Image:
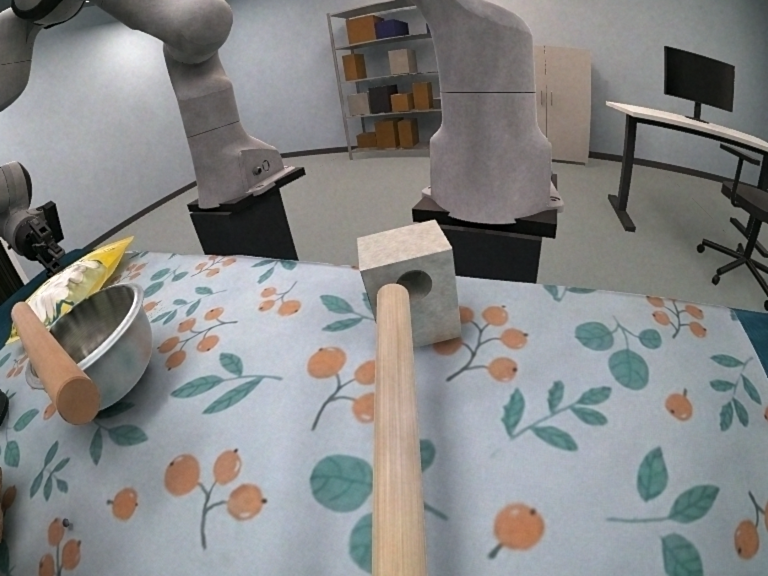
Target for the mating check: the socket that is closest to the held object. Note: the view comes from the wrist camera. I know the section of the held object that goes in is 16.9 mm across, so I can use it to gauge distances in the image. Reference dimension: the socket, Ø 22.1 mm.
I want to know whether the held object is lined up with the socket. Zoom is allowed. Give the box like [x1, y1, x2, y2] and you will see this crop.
[300, 210, 470, 380]
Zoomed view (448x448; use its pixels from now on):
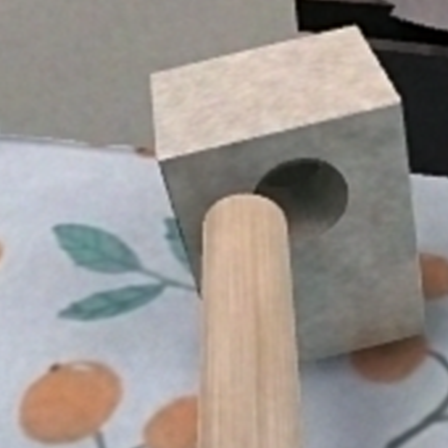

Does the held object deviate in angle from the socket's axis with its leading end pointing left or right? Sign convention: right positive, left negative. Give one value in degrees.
7

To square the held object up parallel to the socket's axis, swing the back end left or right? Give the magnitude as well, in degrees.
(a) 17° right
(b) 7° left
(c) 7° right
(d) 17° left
c

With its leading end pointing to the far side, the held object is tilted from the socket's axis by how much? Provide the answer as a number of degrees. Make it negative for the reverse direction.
-3

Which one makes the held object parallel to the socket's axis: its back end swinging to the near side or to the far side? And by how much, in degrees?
Near side, 3°

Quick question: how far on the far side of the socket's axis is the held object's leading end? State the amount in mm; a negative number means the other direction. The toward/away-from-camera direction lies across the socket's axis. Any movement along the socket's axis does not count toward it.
-9

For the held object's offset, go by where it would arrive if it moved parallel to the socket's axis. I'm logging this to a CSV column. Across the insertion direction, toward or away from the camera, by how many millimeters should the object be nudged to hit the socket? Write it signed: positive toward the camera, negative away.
-9

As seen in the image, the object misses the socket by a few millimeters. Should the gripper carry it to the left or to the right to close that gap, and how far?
To the right, 13 mm

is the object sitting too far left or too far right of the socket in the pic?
too far left
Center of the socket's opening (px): [300, 200]
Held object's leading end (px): [244, 224]
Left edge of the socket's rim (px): [252, 213]
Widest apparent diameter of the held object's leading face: 83 px
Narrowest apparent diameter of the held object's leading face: 64 px
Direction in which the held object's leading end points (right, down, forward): [0.00, -0.62, 0.79]
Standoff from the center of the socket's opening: 16 mm
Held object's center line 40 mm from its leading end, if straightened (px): [273, 360]
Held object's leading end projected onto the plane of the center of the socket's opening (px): [235, 181]
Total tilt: 7°
